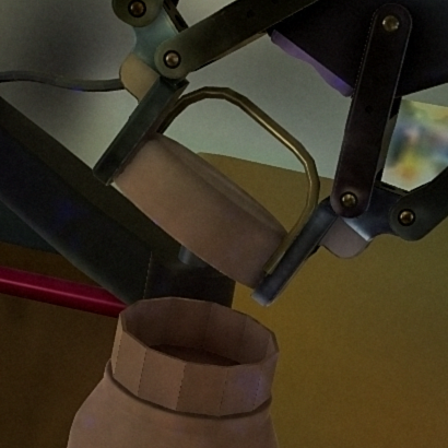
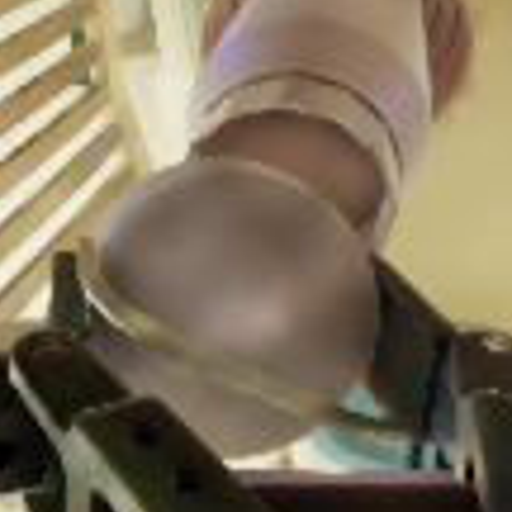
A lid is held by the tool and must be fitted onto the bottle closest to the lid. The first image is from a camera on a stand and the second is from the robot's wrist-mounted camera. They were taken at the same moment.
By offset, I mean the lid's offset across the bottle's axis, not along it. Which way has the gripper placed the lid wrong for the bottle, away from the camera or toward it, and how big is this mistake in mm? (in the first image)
Toward the camera, 3 mm.
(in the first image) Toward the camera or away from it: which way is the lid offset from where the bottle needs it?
Toward
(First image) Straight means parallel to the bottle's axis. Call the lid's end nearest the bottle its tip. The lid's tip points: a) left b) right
a
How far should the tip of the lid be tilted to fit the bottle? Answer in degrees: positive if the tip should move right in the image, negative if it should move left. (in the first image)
+26°
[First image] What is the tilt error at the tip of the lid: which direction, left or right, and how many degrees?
Left, 26°
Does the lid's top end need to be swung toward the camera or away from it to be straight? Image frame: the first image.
The top end needs to be swung toward the camera.
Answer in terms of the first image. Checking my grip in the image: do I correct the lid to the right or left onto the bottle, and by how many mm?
Right, 11 mm
